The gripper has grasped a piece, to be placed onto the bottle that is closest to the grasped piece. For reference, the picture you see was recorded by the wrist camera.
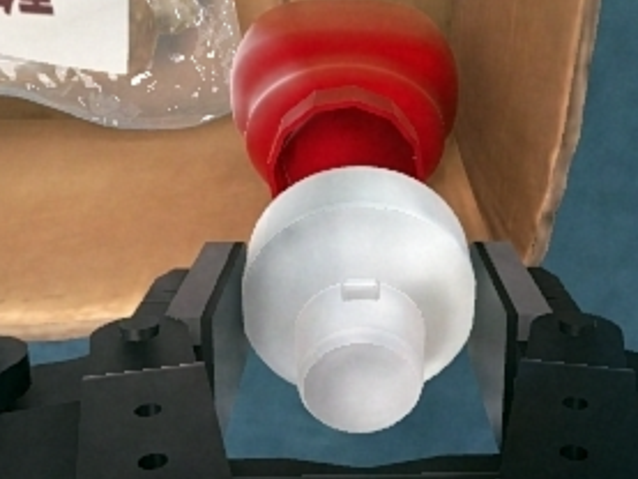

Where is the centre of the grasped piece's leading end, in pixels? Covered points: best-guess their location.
[358, 263]

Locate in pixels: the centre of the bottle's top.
[346, 176]

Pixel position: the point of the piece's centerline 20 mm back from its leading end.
[359, 327]

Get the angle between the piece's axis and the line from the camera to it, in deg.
33

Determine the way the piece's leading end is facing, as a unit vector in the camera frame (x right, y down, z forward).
[-0.06, -0.45, 0.89]

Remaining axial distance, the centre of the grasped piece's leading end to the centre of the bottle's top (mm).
34.7 mm

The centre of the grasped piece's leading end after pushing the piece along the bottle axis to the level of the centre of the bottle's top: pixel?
[356, 196]

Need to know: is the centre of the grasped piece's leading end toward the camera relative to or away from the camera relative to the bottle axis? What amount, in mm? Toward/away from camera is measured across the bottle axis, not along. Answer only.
4.9 mm away

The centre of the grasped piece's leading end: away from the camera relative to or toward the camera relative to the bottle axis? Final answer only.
away

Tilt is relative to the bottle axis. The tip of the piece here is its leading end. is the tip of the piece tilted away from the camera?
no
